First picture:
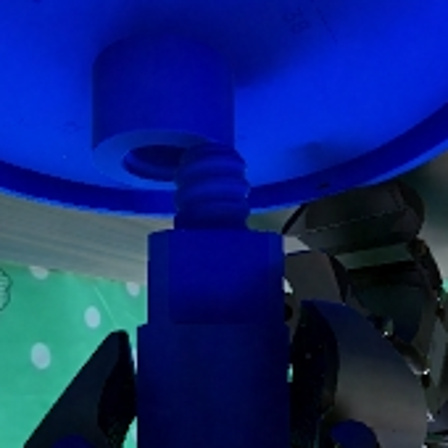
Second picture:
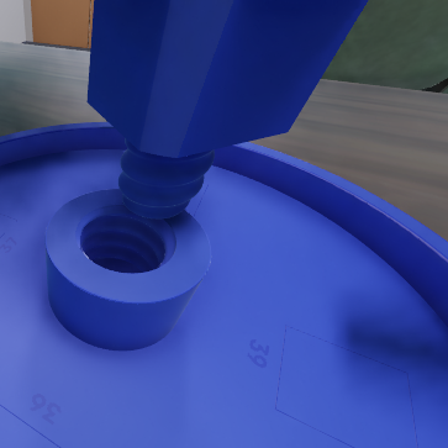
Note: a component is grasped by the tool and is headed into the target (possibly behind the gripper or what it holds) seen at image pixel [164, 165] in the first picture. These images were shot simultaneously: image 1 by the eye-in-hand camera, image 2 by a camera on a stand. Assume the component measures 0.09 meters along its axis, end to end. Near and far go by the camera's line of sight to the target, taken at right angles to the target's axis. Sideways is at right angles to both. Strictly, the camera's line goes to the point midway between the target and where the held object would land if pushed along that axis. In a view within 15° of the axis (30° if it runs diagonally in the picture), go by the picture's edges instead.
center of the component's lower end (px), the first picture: [211, 155]
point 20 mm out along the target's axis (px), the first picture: [164, 229]
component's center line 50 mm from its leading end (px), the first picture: [211, 328]
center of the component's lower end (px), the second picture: [152, 202]
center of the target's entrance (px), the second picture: [125, 236]
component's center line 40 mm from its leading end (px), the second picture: [203, 34]
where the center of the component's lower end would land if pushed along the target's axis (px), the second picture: [151, 204]
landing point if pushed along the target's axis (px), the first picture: [211, 153]
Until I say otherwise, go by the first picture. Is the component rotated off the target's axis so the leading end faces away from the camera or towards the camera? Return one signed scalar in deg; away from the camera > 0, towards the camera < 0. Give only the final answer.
-1
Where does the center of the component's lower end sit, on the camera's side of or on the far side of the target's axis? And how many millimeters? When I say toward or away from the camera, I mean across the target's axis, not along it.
camera's side, 8.9 mm
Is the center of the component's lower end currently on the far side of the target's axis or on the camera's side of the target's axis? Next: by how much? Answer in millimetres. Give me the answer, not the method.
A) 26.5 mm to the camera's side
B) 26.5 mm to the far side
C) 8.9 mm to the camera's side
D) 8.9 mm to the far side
C
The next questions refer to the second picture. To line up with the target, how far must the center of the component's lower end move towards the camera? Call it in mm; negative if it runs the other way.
+15.8
